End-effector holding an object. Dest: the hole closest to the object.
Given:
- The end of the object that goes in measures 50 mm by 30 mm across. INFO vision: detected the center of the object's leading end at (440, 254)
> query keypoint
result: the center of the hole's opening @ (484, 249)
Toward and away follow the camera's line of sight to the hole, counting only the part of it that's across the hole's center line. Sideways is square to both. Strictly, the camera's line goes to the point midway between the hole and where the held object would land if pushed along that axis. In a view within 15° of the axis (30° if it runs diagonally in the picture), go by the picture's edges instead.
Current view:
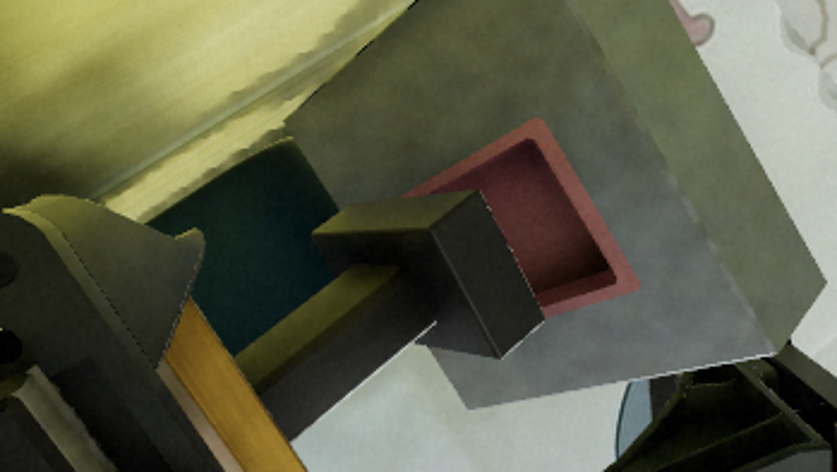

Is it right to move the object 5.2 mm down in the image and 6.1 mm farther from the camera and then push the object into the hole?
No. Swing the object's back end 14 degrees closer to the camera, pivoting on its leading end. Turn it 11 degrees counterclockwise, as seen from its back end. Then make that move, and push it straight in.

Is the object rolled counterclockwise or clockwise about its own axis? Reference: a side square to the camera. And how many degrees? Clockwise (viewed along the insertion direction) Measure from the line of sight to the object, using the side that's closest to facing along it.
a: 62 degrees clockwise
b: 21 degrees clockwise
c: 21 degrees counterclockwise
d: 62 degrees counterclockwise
b
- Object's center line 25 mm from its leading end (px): (355, 323)
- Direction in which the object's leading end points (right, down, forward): [0.75, -0.59, 0.30]
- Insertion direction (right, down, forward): [0.67, -0.52, 0.53]

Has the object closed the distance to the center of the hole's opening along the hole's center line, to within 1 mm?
No
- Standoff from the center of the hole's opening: 16.8 mm
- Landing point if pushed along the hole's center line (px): (484, 219)
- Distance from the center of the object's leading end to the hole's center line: 8.1 mm
